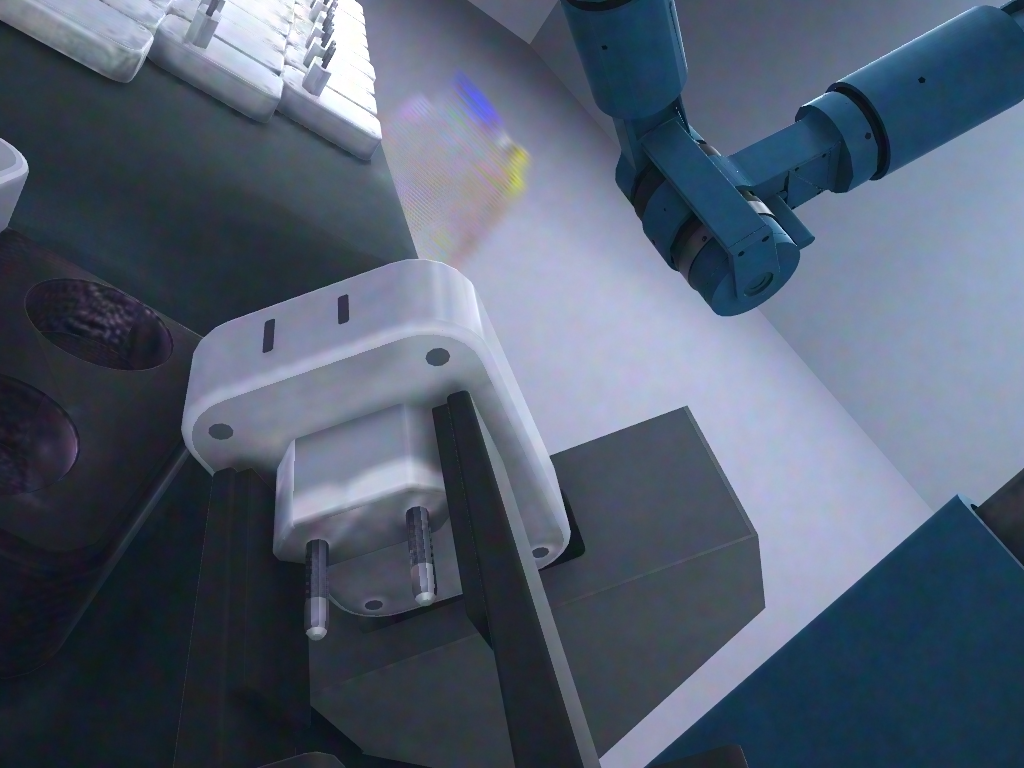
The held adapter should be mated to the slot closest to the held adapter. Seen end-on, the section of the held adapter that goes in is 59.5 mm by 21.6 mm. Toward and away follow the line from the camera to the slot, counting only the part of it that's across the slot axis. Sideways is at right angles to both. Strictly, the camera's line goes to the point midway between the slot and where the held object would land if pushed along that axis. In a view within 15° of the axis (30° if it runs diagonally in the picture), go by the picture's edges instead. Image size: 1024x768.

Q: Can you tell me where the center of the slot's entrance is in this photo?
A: [464, 558]
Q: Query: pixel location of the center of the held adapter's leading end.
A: [462, 559]
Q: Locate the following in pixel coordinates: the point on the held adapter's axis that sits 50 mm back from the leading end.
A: [383, 440]
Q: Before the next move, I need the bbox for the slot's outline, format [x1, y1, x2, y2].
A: [352, 485, 587, 636]
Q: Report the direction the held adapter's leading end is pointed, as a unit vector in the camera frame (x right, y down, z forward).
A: [0.29, 0.65, 0.70]
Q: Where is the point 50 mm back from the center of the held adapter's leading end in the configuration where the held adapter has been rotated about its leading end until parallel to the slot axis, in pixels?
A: [389, 439]
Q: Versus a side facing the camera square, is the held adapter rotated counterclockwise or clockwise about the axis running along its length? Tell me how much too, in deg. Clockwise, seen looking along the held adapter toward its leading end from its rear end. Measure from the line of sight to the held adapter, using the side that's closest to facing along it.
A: Clockwise, 21 degrees
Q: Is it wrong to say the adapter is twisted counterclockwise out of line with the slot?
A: Yes
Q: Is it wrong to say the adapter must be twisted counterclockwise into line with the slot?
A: No
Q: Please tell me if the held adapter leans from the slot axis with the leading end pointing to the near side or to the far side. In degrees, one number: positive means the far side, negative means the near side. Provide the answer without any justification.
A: -1
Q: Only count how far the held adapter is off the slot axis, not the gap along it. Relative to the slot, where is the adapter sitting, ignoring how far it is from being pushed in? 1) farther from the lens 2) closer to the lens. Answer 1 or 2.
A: 2
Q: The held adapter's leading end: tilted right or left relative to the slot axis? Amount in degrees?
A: Right, 1 degree
